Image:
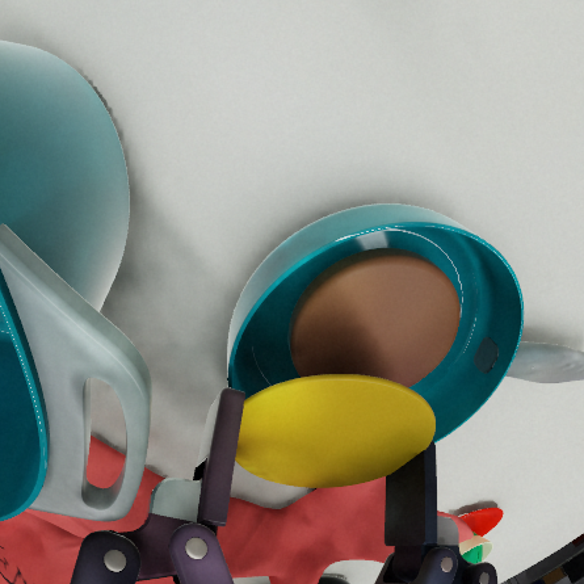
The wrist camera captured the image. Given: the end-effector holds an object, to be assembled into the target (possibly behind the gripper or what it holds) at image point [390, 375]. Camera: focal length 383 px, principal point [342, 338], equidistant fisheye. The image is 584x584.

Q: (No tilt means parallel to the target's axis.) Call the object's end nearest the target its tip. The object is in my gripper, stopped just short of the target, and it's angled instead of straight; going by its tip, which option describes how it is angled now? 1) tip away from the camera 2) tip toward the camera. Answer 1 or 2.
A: 2
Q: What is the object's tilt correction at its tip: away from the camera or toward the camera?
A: The tip needs 4° away from the camera.
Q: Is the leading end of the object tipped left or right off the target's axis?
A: right
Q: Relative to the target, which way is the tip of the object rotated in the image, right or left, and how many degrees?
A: Right, 12 degrees
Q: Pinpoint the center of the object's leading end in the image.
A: [329, 440]
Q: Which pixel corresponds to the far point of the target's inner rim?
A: [412, 453]
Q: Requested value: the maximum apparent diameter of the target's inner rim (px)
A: 306 px
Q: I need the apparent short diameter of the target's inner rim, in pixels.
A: 219 px
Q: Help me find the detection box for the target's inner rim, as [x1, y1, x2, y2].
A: [232, 225, 519, 468]
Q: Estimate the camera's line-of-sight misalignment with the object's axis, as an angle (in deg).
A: 59°
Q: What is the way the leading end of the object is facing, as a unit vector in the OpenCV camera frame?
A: [-0.07, -0.69, 0.72]
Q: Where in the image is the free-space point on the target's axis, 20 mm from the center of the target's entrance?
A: [411, 415]
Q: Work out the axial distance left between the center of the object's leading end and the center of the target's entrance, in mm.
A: 18.8 mm
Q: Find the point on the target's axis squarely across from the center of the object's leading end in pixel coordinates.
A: [410, 413]
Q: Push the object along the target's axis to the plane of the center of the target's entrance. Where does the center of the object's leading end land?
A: [317, 399]
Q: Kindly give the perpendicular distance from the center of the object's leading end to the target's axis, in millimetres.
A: 27.1 mm
